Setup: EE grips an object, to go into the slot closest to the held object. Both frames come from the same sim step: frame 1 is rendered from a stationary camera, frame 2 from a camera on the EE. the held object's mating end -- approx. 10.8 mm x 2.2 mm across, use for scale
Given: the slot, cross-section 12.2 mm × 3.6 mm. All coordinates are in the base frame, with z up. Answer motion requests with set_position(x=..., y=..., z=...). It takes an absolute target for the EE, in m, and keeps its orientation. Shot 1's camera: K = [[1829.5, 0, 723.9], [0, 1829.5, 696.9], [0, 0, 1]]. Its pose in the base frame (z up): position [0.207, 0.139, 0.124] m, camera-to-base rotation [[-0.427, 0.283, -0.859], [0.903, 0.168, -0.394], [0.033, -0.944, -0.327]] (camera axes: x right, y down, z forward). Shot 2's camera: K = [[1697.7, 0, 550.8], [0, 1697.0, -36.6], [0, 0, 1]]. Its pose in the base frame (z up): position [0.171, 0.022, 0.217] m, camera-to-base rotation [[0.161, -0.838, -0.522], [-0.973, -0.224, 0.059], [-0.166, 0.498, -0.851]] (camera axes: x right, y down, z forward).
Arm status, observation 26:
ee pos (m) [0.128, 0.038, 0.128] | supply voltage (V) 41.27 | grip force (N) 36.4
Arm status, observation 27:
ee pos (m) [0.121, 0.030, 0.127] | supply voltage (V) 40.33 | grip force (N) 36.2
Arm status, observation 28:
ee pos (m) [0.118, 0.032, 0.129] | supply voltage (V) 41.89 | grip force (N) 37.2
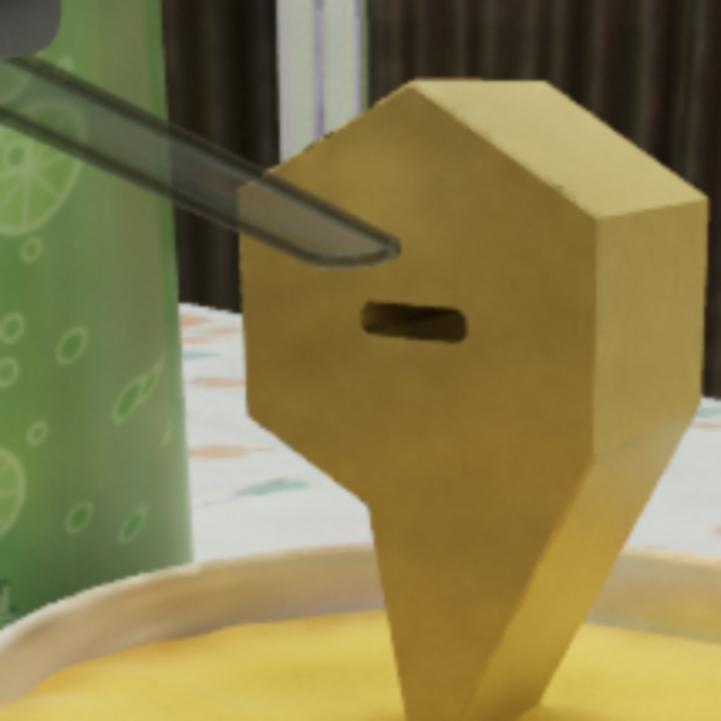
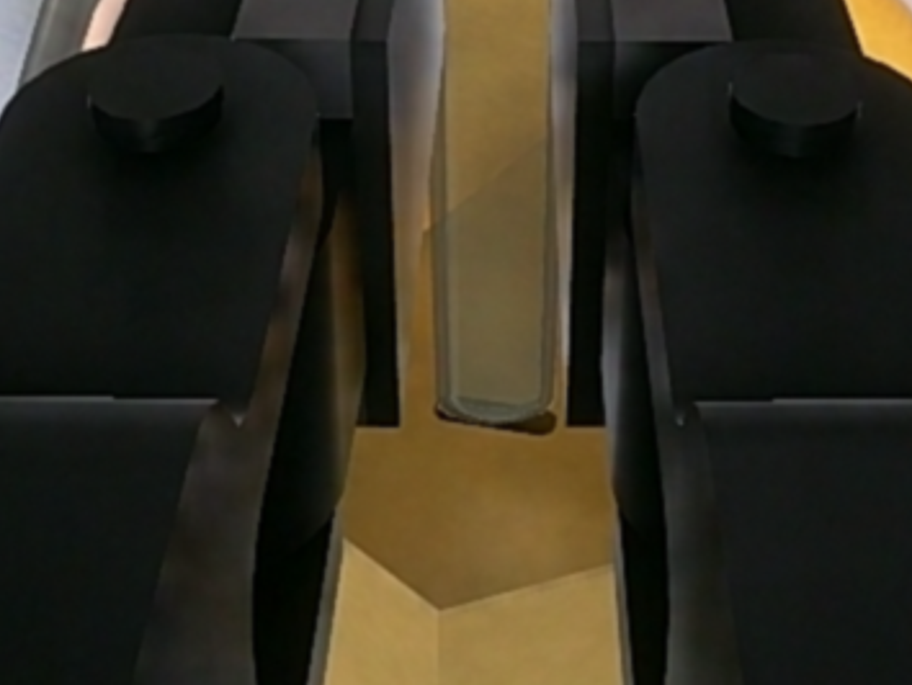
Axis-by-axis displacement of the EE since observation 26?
[-0.010, -0.006, 0.001]

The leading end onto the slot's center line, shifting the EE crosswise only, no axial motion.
set_position(x=0.118, y=0.033, z=0.122)
